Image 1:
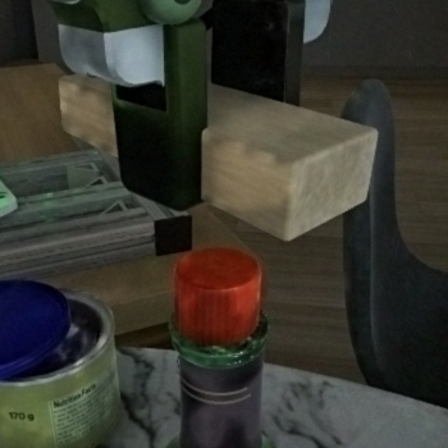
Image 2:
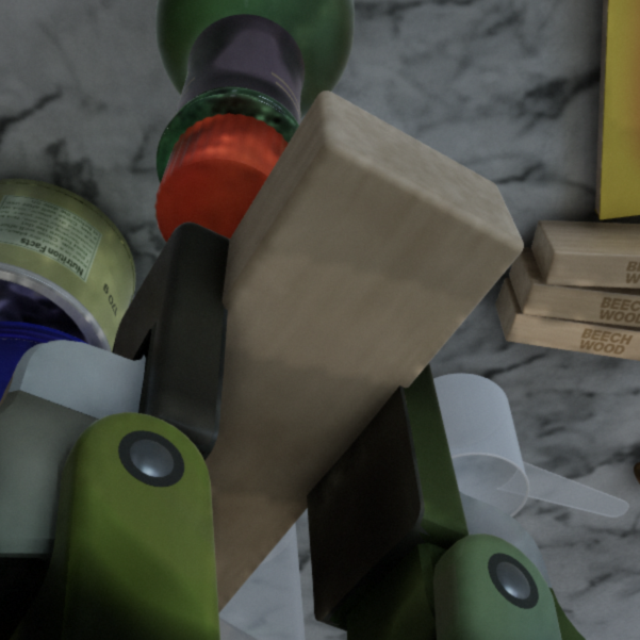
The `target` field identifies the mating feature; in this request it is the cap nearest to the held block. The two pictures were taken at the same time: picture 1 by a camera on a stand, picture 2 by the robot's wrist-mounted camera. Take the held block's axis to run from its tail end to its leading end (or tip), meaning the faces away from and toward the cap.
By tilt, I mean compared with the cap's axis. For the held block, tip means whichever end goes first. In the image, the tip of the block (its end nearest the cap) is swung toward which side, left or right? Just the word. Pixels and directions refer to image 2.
left
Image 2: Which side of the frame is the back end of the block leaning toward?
Right
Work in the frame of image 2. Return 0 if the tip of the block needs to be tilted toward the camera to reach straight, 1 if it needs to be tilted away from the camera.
0
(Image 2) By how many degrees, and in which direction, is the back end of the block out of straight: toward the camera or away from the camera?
2°, toward the camera
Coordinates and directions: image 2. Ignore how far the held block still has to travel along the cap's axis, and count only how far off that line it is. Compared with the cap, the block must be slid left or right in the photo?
Left
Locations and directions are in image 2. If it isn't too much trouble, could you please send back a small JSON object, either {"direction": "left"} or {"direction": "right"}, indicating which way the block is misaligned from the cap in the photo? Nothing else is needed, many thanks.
{"direction": "right"}
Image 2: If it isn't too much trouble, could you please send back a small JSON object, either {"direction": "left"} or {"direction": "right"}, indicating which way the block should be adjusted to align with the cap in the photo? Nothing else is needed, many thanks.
{"direction": "left"}
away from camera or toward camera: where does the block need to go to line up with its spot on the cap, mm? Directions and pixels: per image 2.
toward camera, 2 mm
